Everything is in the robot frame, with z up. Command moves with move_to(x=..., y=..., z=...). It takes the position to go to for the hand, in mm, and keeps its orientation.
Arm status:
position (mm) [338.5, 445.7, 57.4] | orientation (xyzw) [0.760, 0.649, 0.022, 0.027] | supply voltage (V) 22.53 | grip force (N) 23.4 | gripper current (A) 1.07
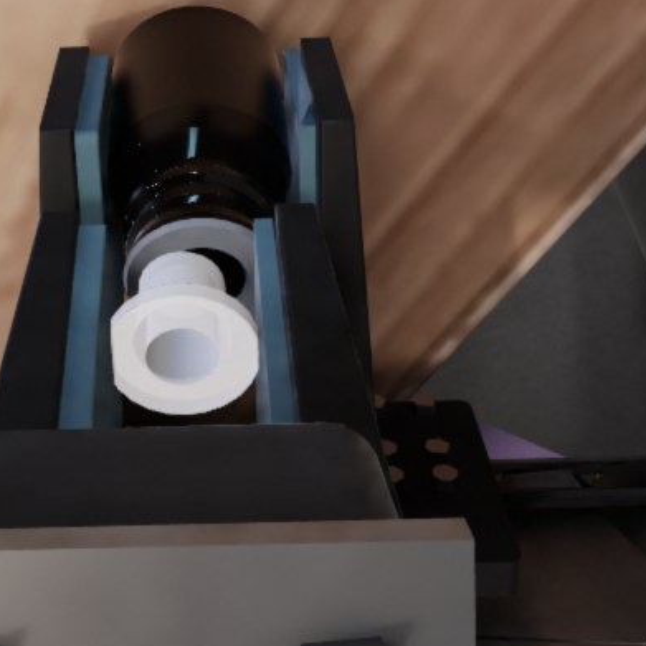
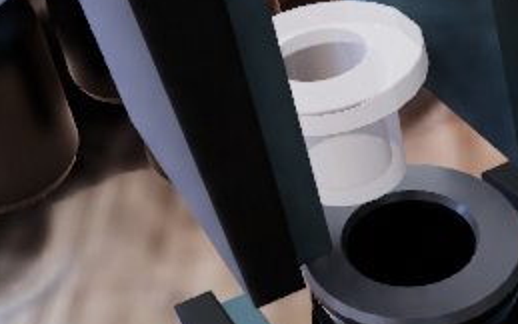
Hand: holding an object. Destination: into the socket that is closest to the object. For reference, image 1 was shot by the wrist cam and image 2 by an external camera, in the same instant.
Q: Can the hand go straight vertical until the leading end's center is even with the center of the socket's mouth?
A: move_to(x=338.5, y=445.7, z=52.1)
